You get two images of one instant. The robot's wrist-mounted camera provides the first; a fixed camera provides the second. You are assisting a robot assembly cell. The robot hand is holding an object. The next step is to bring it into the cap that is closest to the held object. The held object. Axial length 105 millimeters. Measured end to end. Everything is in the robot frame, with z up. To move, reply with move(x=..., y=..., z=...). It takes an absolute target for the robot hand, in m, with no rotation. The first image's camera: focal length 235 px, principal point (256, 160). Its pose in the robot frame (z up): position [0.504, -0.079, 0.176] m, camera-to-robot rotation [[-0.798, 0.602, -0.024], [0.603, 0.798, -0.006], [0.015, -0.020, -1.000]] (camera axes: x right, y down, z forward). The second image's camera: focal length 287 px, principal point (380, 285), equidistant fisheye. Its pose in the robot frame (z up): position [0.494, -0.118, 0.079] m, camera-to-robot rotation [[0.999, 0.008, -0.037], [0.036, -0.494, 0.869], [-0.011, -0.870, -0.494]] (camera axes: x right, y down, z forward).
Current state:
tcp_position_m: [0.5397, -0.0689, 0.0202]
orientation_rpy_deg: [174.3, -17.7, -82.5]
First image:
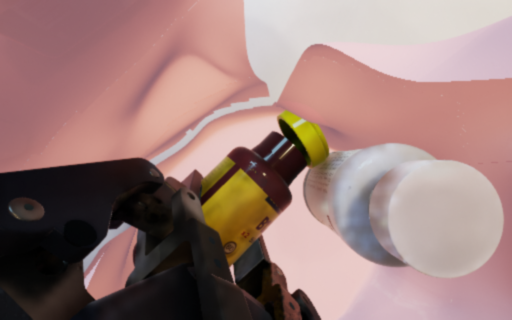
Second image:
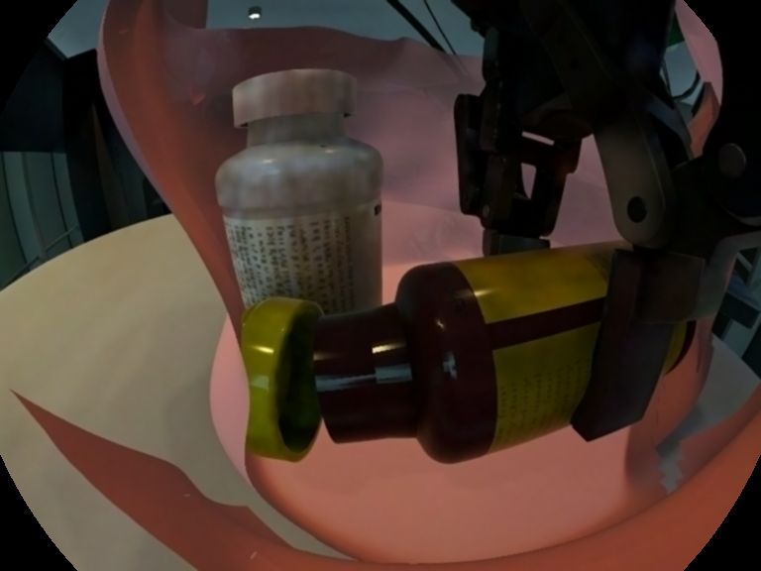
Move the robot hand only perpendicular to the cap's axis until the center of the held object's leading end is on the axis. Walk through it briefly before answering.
Now at [0.5397, -0.0689, 0.0202]
Move by [-0.0001, -0.0017, 0.0001]
x: 0.5397 - 0.0001 = 0.5396
y: -0.0689 - 0.0017 = -0.0706
z: 0.0202 + 0.0001 = 0.0203
Final answer: move(x=0.5396, y=-0.0706, z=0.0203)
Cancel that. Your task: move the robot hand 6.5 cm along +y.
move(x=0.5397, y=-0.0039, z=0.0202)
